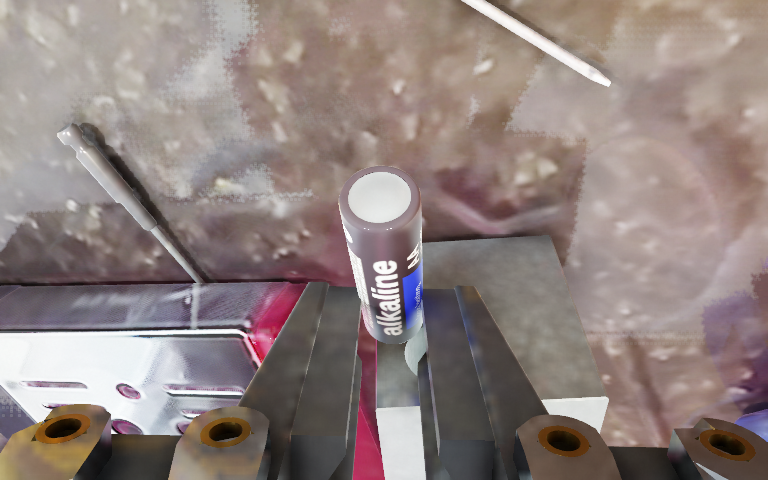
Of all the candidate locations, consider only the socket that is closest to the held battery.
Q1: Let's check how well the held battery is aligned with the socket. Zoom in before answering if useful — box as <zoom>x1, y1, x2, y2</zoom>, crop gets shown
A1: <zoom>210, 40, 610, 440</zoom>
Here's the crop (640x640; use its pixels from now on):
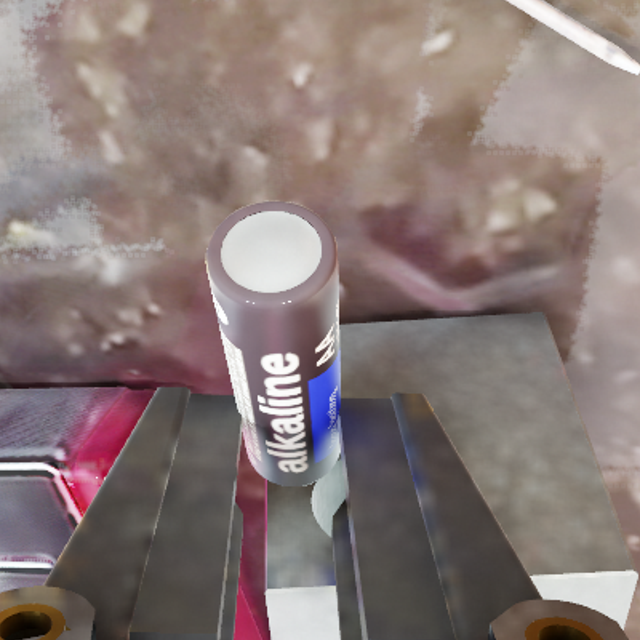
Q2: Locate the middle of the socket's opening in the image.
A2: (375,499)
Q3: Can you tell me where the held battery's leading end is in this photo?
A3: (294,448)
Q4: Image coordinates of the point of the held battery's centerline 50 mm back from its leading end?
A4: (270,250)
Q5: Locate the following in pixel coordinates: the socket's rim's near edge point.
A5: (380,552)
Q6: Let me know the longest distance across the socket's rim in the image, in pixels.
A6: 129 px
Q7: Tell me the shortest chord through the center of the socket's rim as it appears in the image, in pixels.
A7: 100 px
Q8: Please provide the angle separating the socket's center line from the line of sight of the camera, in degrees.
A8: 40 degrees
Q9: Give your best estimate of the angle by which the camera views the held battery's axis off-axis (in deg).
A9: 25 degrees
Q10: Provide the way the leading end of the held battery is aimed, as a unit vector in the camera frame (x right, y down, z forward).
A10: [0.06, 0.53, 0.84]
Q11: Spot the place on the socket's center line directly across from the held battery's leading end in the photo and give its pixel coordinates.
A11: (375,458)
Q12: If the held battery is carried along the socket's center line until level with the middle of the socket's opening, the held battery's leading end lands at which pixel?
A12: (298,488)
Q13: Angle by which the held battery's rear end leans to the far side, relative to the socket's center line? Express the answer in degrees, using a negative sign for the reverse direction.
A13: -18
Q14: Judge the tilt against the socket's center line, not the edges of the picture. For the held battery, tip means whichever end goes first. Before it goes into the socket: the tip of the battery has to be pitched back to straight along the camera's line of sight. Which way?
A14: Toward the lens
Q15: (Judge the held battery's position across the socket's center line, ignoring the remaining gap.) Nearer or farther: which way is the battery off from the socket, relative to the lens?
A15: Farther
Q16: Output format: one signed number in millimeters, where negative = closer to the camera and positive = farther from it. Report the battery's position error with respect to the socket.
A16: 2.8
